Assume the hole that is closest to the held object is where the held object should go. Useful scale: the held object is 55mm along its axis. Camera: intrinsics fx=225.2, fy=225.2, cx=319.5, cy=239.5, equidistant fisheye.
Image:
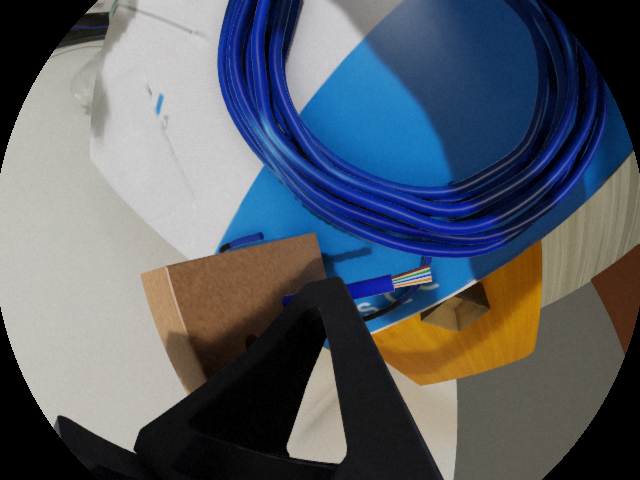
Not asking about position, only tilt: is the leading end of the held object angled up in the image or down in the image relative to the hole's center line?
down
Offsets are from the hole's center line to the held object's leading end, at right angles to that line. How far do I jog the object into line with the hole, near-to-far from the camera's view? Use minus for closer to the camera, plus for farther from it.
-5.2 mm
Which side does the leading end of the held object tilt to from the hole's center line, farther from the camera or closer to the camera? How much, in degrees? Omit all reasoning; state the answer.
2° closer
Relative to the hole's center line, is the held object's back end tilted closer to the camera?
no
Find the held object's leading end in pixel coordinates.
(286, 302)
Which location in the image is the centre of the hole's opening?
(252, 343)
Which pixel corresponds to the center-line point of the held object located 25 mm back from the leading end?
(345, 292)
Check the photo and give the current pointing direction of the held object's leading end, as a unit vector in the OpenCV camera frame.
[-0.90, 0.26, 0.36]
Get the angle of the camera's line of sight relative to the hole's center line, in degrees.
45
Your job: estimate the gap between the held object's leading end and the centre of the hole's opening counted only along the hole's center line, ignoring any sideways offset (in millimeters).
14.2
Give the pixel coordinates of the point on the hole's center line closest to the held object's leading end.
(279, 345)
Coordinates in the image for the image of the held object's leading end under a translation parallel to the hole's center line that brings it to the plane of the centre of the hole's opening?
(260, 304)
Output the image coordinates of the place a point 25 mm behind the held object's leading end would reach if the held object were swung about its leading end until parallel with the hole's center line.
(345, 297)
